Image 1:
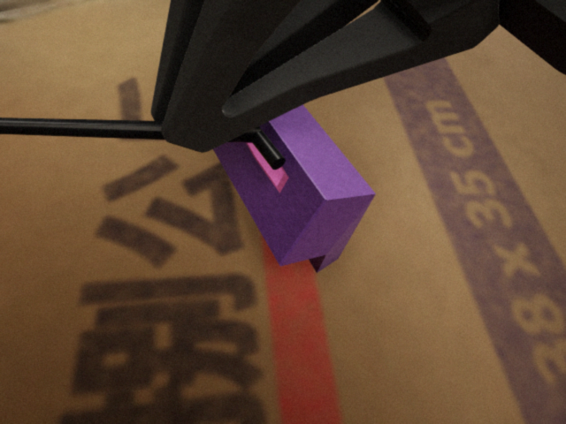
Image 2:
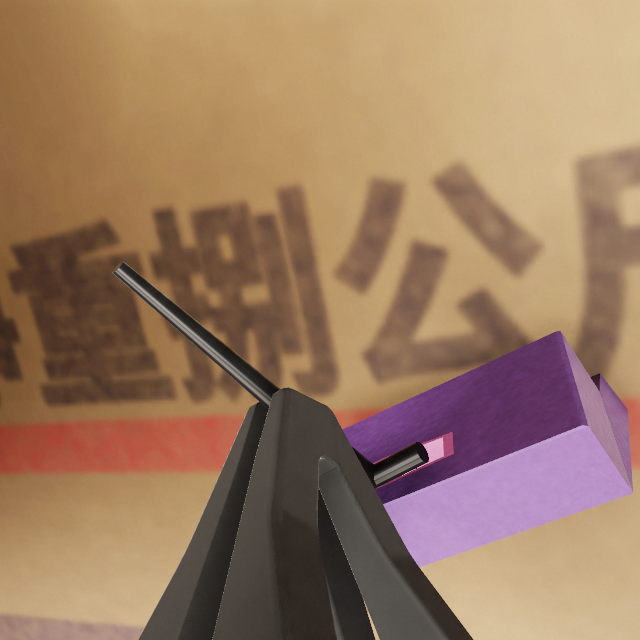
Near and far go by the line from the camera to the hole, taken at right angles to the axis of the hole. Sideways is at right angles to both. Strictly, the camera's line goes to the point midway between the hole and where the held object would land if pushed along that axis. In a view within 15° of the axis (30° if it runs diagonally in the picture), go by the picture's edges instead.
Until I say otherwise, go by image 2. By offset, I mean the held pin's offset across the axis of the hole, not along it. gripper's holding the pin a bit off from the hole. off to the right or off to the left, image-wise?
to the left

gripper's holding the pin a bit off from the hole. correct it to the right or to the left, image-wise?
to the right

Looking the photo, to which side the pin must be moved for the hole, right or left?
Right

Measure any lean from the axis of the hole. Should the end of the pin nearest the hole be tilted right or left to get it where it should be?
left

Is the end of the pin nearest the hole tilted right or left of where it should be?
right

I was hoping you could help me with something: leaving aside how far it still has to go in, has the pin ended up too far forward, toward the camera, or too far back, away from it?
forward

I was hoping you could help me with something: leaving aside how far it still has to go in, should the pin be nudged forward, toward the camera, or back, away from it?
back

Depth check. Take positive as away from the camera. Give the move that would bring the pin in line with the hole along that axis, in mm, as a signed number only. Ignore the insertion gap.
+6
